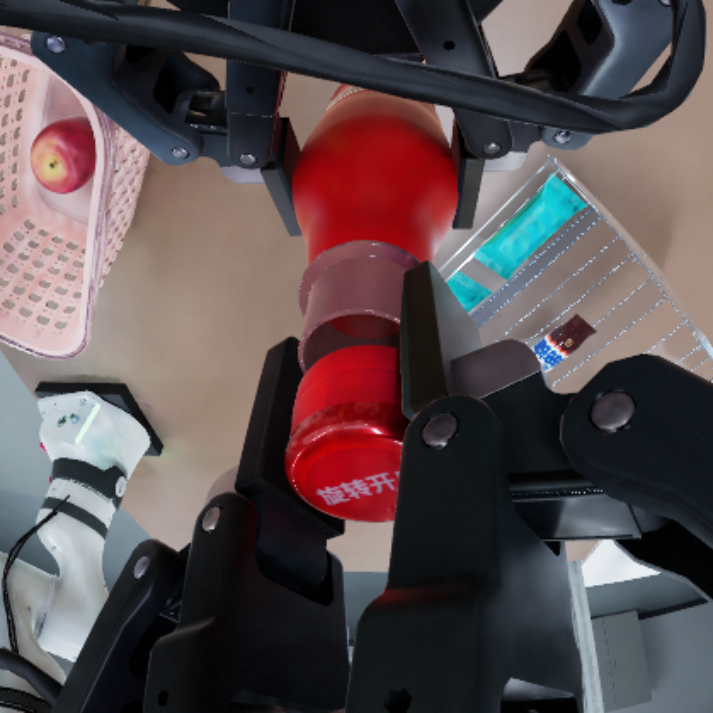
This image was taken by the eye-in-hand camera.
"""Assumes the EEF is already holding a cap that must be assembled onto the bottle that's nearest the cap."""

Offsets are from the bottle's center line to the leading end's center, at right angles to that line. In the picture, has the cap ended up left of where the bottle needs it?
No

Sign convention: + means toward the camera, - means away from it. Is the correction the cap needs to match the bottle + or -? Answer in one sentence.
The correction is +.

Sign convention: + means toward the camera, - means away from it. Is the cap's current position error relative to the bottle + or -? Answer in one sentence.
The error is -.

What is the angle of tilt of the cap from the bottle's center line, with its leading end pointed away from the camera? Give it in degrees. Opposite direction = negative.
5

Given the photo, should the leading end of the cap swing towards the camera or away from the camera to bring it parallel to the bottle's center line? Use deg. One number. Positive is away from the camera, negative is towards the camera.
-5

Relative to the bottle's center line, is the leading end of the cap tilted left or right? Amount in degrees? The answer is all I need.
0 degrees

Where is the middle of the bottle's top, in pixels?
[362, 361]

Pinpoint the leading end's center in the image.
[372, 401]

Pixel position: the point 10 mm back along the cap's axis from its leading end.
[370, 442]

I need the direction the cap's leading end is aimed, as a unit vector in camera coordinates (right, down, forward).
[0.01, -0.61, 0.79]

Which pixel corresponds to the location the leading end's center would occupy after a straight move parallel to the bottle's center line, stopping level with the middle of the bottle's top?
[372, 390]
